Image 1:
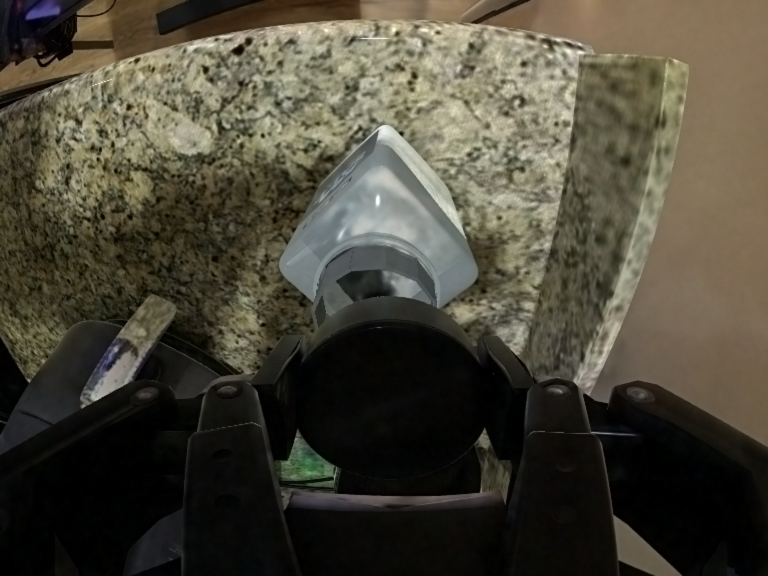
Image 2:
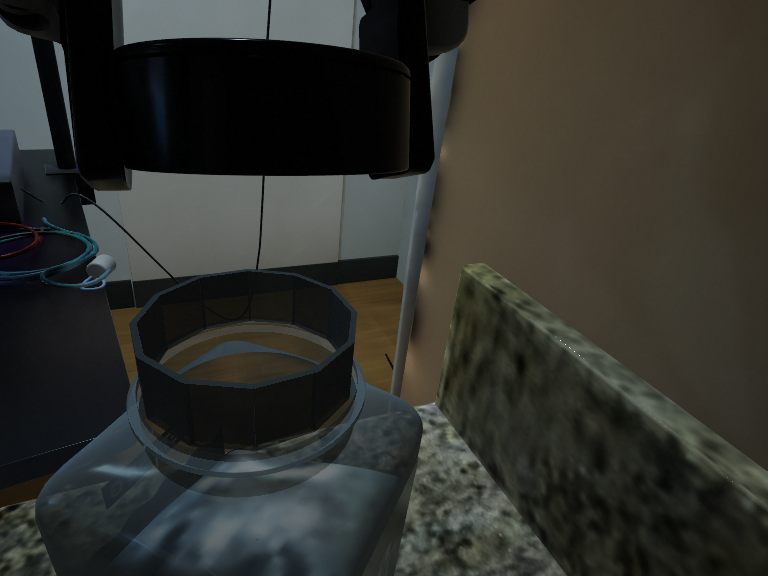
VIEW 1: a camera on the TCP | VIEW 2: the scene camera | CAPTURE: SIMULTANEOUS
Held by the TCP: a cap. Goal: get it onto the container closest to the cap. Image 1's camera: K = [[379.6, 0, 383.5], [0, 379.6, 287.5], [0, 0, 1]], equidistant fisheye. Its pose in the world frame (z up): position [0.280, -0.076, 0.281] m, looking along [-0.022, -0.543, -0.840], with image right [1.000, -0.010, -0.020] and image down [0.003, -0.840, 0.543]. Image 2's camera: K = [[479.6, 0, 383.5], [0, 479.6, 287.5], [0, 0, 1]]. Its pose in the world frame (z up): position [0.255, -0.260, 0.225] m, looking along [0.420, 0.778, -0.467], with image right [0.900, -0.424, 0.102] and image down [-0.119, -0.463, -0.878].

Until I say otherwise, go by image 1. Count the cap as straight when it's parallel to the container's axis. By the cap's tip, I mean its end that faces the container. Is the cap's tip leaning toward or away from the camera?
It's leaning away from the camera.
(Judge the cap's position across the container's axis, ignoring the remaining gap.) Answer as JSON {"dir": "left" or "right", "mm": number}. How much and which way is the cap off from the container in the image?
{"dir": "right", "mm": 6}
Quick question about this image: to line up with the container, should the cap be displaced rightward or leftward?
It should be displaced leftward.
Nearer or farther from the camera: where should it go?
farther
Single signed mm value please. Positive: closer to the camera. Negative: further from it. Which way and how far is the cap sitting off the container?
4
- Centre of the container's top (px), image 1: (375, 321)
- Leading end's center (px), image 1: (391, 377)
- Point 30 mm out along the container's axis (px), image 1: (371, 377)
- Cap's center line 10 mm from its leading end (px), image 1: (391, 396)
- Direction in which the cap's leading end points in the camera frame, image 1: [0.01, -0.35, 0.94]
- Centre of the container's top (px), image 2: (250, 317)
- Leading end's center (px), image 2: (274, 167)
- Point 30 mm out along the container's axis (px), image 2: (246, 188)
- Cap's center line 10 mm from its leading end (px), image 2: (272, 115)
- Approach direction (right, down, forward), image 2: [-0.10, 0.88, 0.47]
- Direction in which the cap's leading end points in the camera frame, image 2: [-0.02, 0.96, 0.29]
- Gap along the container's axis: 33 mm
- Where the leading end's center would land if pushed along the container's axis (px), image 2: (275, 306)
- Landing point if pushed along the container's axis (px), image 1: (391, 313)
